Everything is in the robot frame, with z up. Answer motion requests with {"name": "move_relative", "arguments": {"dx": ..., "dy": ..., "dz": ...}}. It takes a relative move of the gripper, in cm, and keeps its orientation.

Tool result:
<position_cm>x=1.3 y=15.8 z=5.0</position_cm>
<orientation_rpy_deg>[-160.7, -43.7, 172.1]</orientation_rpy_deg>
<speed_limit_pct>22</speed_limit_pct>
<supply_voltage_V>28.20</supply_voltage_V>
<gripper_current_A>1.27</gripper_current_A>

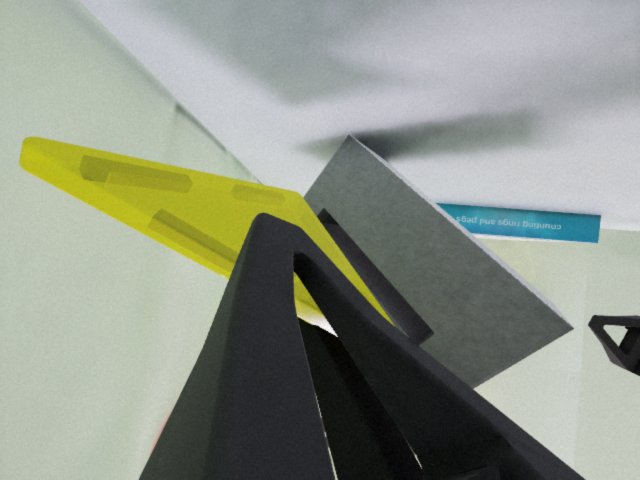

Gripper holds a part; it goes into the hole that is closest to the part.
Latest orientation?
[-160.7, -43.7, 172.1]

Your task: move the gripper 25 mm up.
{"name": "move_relative", "arguments": {"dx": 0.0, "dy": 0.0, "dz": 2.5}}
